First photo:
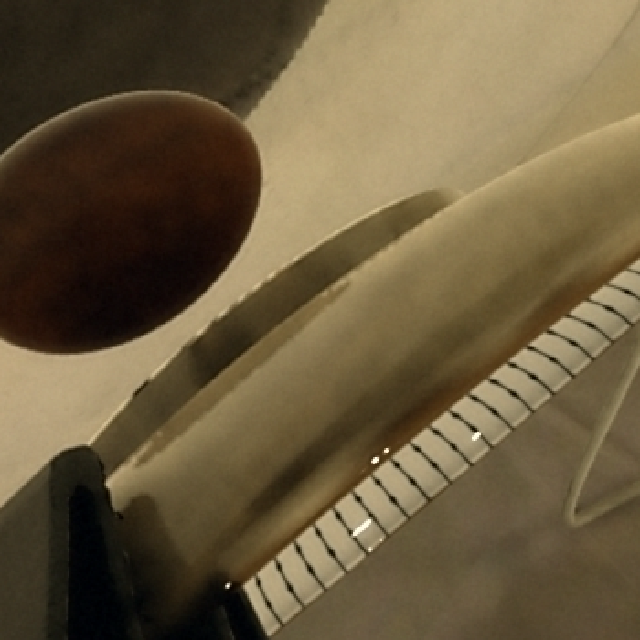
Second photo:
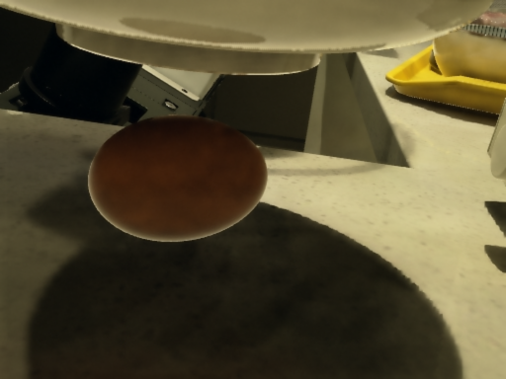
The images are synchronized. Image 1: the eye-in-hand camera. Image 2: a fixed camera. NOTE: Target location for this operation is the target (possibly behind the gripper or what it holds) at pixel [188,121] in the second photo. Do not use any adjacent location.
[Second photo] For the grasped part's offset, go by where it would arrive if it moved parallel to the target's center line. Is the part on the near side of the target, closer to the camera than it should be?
No
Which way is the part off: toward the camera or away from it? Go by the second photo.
Away from the camera, 17.0 mm.
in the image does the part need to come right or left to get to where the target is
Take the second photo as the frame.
right
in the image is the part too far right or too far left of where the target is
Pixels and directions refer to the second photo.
too far left
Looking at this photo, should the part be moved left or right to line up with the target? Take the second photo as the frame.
It should be moved right.
